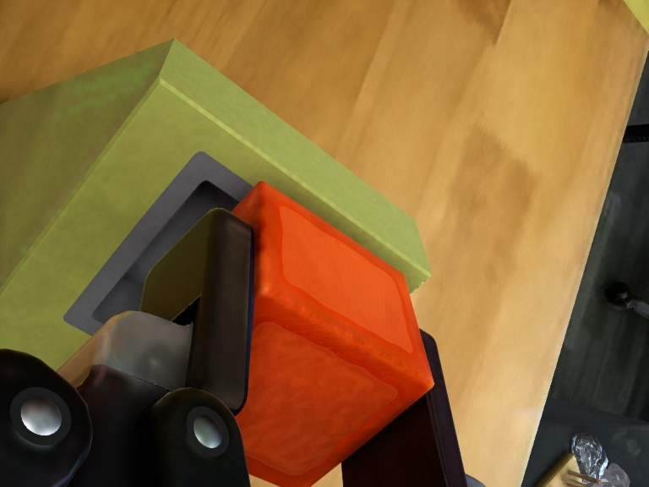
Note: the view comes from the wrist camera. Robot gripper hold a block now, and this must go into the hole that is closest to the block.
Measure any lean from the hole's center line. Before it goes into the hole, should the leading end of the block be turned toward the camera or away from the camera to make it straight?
away
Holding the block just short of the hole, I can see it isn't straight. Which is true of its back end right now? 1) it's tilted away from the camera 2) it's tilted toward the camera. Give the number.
1
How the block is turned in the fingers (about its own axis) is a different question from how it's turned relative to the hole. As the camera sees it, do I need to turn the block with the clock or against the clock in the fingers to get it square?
with
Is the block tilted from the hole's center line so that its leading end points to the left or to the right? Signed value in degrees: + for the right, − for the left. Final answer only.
-4
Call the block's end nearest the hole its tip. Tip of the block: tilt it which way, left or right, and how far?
4° to the right
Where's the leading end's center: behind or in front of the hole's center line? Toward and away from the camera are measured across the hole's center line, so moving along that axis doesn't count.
In front
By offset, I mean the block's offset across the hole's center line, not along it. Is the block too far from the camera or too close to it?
Too close to the camera, by 10 mm.
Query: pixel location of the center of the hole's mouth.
(227, 302)
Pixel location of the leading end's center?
(275, 289)
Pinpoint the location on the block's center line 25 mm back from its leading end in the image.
(283, 389)
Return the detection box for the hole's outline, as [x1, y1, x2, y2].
[88, 177, 366, 402]
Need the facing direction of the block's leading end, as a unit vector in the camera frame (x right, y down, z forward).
[-0.11, -0.63, 0.77]
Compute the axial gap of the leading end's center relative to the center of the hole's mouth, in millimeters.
8 mm
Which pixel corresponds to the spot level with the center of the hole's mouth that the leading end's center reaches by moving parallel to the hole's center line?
(275, 267)
